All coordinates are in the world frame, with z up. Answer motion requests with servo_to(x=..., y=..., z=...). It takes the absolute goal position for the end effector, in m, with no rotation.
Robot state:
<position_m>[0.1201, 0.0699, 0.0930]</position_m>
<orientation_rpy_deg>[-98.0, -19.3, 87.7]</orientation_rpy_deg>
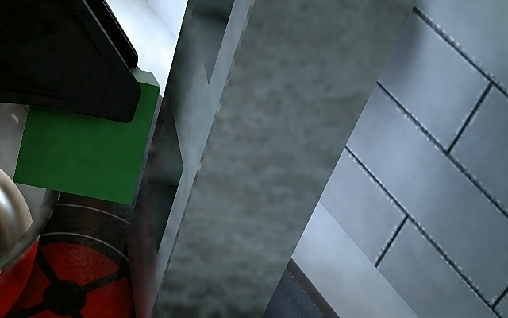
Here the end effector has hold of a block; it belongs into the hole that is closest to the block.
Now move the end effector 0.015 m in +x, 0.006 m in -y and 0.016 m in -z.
servo_to(x=0.1351, y=0.0639, z=0.0770)
